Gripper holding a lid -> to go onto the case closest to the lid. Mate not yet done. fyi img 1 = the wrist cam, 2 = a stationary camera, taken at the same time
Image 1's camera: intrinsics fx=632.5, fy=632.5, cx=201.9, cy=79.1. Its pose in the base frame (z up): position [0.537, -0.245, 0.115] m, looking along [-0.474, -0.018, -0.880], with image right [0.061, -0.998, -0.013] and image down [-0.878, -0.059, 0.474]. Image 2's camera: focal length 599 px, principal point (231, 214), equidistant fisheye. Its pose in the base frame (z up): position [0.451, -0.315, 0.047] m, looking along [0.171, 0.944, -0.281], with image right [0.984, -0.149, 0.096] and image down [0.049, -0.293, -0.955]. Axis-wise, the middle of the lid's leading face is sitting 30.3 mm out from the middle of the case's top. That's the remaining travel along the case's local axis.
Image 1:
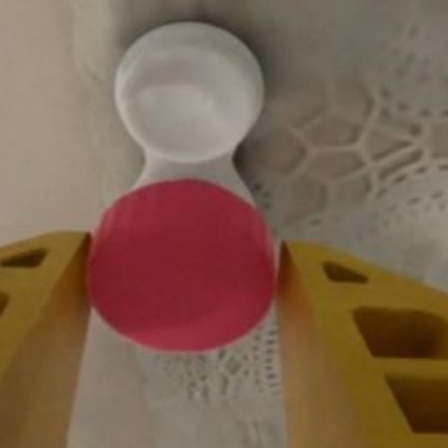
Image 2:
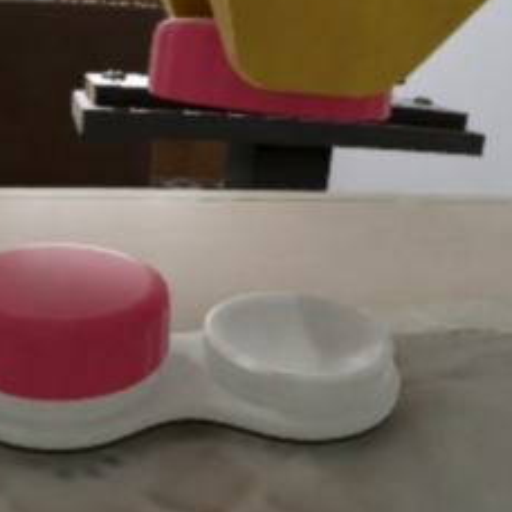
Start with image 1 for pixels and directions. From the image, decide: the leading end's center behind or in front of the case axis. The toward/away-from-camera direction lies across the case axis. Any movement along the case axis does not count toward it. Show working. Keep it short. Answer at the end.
Image 1: leading end at (183, 251), case at (187, 108)
Image 2: leading end at (268, 101), case at (300, 329)
Let g be the gap along the axis, d the offset away from image 1's camera, and s the offset to the right in image 1
s ≈ 0.7 mm
In image 1 it looks 22.6 mm out along the axis: 0.51 g + 0.86 d = 22.6
In image 2 it looks 25.6 mm out along the axis: 0.89 g - 0.14 d - 0.42 s = 25.6
Solving: g = 30.4 mm, d = 8.3 mm
Final answer: Behind

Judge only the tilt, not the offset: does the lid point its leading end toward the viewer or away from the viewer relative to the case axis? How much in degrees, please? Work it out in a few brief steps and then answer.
If it were straight, the lid would be seen about 44° from end-on
It's seen about 43° from end-on
Its back end leans 44 - 43 = 1° toward the viewer, so its leading end points away from the viewer
Final answer: 1° away

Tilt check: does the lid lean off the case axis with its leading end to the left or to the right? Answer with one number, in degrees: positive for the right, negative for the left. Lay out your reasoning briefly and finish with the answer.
Leading end at (183, 251)
10 mm back along its center line: (179, 301)
If it were straight, that would be at (180, 301)
The difference has a component of 0.6 px to the left
At about 6.98 px/mm, that's 0.6 / 6.98 = 0.1 mm
Its back end leans asin(0.1 / 10) = 1° that way, so its leading end points to the right
Final answer: +1
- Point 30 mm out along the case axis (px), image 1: (181, 210)
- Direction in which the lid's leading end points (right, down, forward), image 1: [0.02, -0.47, 0.88]
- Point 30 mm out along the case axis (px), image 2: (331, 109)
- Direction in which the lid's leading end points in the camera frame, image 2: [-0.10, 0.96, 0.27]
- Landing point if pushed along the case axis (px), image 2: (242, 331)
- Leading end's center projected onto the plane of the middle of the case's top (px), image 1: (189, 143)
